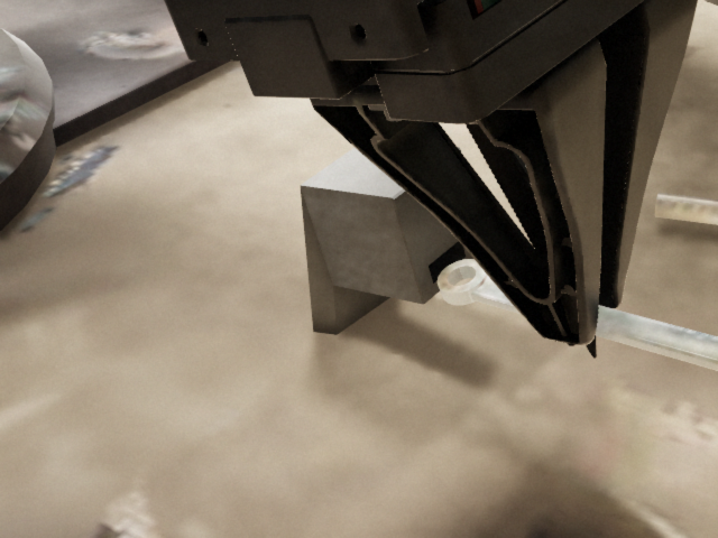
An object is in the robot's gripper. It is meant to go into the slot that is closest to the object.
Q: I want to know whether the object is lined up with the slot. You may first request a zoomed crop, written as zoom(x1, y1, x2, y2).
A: zoom(360, 190, 500, 330)
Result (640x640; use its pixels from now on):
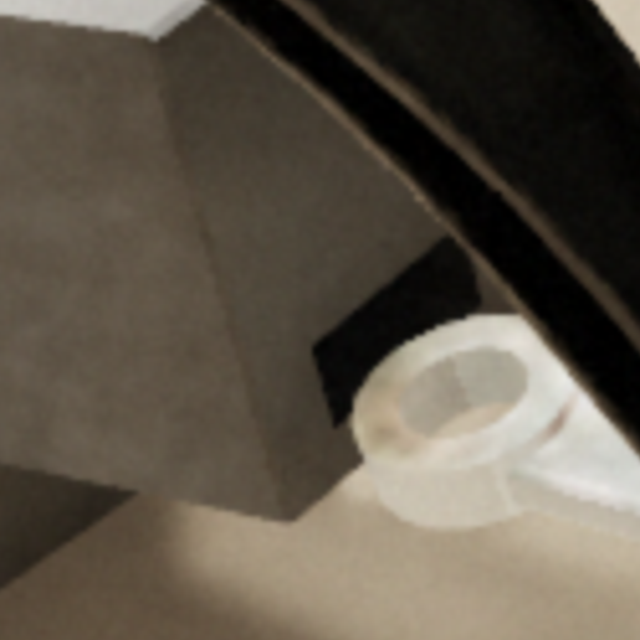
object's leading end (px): (386, 396)
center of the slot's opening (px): (398, 324)
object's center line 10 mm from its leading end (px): (530, 436)
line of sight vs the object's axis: 51°
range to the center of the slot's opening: 30.8 cm
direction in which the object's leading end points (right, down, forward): [-0.71, -0.20, 0.68]
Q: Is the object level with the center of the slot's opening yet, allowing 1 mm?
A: no
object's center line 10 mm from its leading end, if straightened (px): (531, 424)
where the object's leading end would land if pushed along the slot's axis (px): (334, 386)
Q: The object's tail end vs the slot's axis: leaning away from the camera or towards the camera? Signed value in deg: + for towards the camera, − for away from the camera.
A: -1
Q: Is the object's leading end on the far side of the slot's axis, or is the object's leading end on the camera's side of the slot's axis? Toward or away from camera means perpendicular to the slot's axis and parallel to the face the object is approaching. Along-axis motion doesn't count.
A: camera's side
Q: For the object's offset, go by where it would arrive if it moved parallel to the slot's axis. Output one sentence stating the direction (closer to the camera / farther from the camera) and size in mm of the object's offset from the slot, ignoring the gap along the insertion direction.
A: The object is 4.4 mm closer to the camera.
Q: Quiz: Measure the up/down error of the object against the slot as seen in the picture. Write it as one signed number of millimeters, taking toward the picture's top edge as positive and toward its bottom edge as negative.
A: -3.9 mm
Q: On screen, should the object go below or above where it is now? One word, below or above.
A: above
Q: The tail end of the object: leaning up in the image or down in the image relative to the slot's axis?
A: down
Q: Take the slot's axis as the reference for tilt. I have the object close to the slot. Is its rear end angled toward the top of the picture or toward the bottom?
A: Bottom
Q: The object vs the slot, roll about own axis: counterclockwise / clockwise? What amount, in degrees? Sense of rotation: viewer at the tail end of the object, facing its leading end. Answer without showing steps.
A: counterclockwise, 9°
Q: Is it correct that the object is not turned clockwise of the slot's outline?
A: Yes
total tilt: 4°
